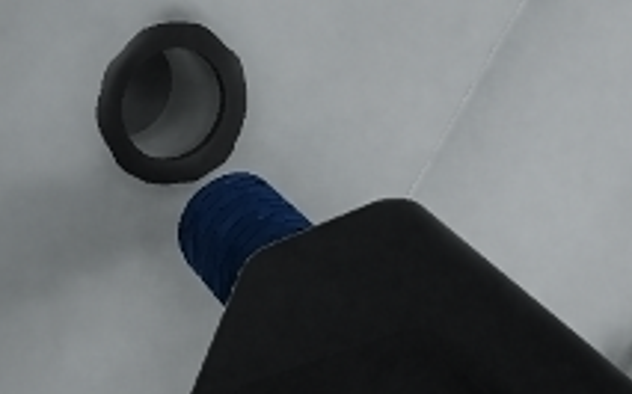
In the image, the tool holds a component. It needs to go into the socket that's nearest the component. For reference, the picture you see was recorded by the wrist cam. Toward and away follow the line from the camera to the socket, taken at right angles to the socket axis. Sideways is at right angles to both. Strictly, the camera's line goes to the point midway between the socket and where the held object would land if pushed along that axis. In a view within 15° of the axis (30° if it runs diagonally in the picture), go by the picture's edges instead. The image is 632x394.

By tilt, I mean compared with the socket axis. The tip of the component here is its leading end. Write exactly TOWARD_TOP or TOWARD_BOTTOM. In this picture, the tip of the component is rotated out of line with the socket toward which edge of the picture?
TOWARD_TOP

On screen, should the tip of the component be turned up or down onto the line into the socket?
down

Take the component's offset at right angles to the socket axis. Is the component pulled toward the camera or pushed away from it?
pushed

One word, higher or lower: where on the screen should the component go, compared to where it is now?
higher

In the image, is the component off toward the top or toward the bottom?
Bottom
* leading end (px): [227, 222]
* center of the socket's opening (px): [175, 104]
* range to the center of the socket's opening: 10.4 cm
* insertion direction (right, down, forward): [-0.55, -0.07, 0.83]
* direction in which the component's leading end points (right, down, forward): [-0.46, -0.18, 0.87]
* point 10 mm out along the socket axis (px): [235, 126]
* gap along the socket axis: 8 mm
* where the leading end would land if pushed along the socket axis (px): [181, 199]
